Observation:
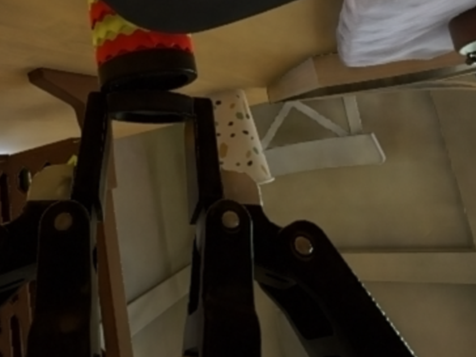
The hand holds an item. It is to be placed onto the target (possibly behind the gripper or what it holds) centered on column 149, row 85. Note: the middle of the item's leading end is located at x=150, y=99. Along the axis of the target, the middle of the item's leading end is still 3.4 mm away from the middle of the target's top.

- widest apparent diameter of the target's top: 99 px
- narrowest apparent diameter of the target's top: 24 px
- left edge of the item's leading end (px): x=105, y=98
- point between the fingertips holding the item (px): x=149, y=110
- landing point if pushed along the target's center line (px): x=148, y=90
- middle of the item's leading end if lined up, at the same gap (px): x=151, y=95
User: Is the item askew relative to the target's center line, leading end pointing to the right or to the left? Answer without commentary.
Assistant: right
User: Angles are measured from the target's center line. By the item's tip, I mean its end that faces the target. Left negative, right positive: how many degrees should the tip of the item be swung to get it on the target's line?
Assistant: -11°
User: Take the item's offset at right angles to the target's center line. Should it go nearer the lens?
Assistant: Yes
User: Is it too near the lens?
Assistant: No
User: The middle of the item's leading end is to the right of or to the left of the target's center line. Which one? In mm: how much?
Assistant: left, 0.6 mm
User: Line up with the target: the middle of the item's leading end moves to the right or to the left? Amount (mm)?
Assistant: right, 0.6 mm
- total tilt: 11 degrees
